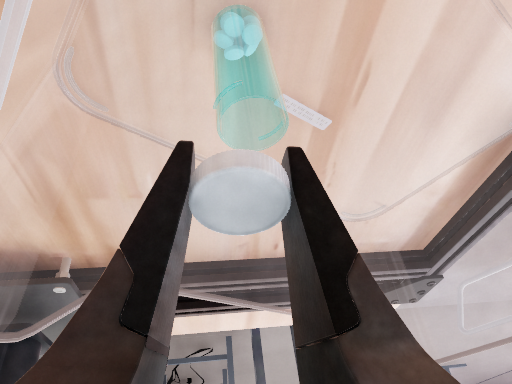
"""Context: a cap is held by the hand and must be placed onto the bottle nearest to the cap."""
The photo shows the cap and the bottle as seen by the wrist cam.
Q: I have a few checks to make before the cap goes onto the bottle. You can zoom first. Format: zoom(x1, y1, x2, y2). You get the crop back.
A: zoom(110, 40, 320, 250)
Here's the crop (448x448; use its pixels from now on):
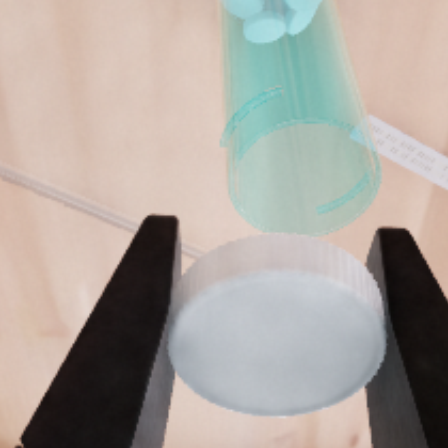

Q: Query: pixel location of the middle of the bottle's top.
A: (305, 183)

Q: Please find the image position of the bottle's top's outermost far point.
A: (311, 238)

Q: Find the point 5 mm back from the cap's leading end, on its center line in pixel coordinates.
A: (277, 342)

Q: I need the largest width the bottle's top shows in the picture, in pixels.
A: 157 px

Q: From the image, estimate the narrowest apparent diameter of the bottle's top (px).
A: 120 px

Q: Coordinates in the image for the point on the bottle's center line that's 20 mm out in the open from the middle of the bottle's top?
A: (322, 284)

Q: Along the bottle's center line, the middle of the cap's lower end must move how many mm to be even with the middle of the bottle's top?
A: 24.6 mm

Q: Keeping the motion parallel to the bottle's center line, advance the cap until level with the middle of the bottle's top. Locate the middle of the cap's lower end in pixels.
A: (262, 183)

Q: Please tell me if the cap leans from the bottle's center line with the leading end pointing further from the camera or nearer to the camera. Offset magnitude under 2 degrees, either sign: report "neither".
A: Further

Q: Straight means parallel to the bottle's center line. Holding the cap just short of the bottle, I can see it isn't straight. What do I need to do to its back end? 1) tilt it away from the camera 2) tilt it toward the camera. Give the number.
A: 1

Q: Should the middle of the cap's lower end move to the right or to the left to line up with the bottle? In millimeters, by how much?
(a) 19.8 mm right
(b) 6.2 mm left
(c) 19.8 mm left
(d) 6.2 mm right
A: d

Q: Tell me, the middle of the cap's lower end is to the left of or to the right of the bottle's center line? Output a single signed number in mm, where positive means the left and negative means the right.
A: 6.2

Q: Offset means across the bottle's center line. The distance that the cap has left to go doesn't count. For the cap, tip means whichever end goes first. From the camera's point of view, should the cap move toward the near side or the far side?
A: Toward the far side.
